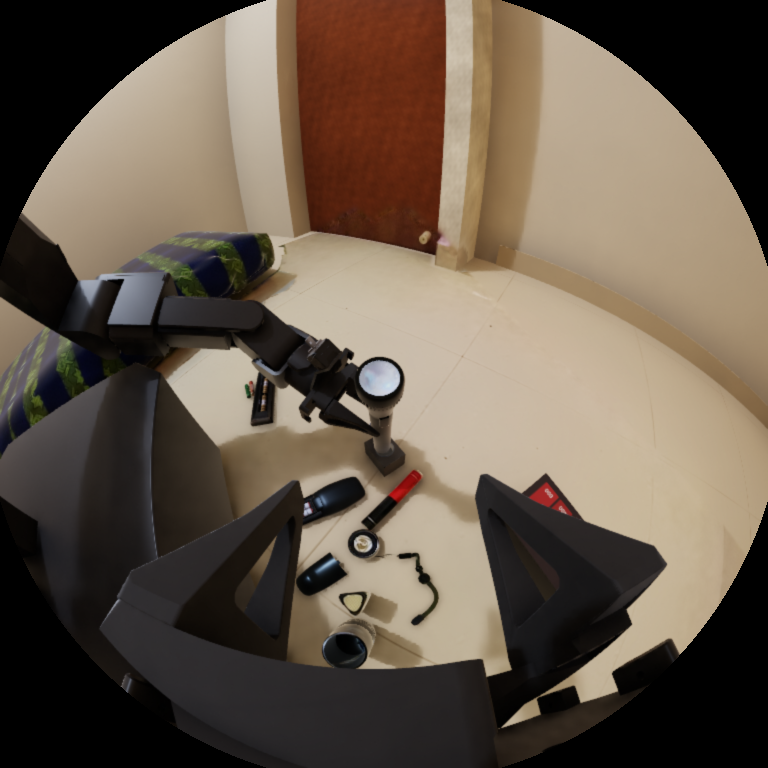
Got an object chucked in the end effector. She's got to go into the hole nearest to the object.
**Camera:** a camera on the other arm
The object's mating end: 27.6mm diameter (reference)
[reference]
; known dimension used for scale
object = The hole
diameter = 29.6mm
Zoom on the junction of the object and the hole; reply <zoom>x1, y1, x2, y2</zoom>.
<zoom>330, 390, 430, 490</zoom>
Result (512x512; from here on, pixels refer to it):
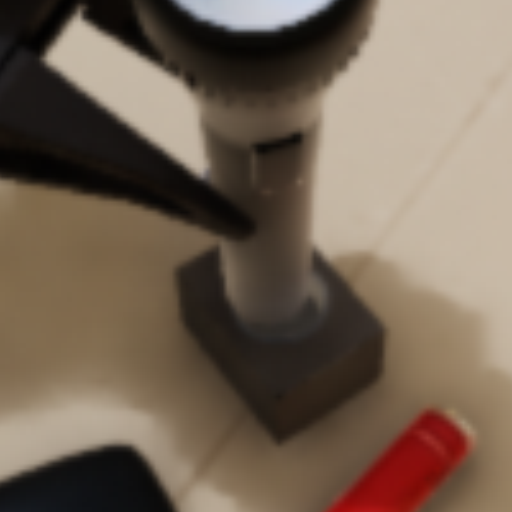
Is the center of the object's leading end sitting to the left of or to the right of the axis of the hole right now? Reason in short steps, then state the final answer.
Lower end at (267, 285), hole at (279, 300)
Gap along the axis ≈ 3.9 mm
Pushed straight in, it lands at (267, 291)
Its miss has a component of 12.4 px to the left
Scale that way ≈ 2.94 px/mm
Offset = 12.4 / 2.94 = 4.2 mm
Final answer: left
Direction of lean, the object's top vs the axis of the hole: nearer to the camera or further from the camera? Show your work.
If it were straight, the object would be seen about 30° from end-on
It's seen about 14° from end-on
Its top leans 30 - 14 = 16° nearer to the camera, so its lower end points further from the camera
Final answer: nearer
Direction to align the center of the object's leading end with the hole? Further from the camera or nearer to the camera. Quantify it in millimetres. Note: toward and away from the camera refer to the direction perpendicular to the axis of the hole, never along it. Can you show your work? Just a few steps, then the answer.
Lower end at (267, 285), hole at (279, 300)
Gap along the axis ≈ 3.9 mm
Pushed straight in, it lands at (267, 291)
Its miss has a component of 8.9 px further from the camera
Scale that way ≈ 2.54 px/mm
Offset = 8.9 / 2.54 = 3.5 mm
Final answer: nearer, 3.5 mm
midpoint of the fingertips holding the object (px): (282, 187)
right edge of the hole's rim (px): (323, 299)
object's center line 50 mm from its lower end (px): (265, 244)
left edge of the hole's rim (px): (236, 300)
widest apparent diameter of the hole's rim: 87 px
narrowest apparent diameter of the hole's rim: 75 px
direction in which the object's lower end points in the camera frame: [0.00, 0.46, 0.89]
